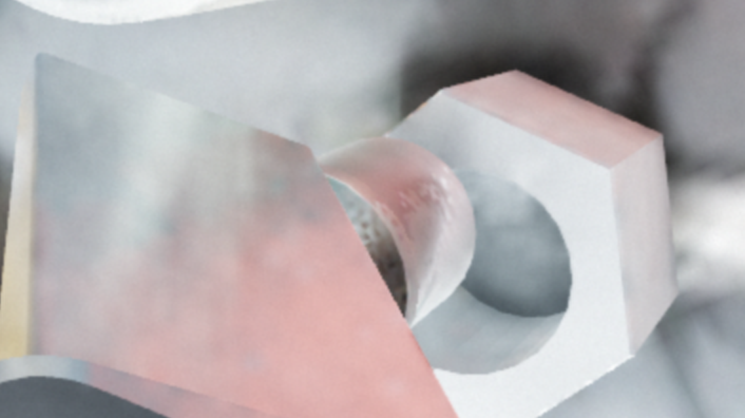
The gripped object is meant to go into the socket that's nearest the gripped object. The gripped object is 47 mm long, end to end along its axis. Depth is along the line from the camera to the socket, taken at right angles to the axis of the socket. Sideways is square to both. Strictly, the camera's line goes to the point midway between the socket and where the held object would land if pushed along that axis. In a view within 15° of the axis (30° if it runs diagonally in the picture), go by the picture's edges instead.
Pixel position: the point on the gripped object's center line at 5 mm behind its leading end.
(367, 237)
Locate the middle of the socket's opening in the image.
(463, 273)
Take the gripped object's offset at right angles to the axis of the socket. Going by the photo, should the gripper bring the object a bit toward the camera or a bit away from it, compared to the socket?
A bit toward the camera, 0.9 mm.
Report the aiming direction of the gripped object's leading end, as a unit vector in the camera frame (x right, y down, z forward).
[0.40, -0.20, 0.90]
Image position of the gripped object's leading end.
(385, 227)
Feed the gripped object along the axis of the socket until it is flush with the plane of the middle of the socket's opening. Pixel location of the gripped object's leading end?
(418, 211)
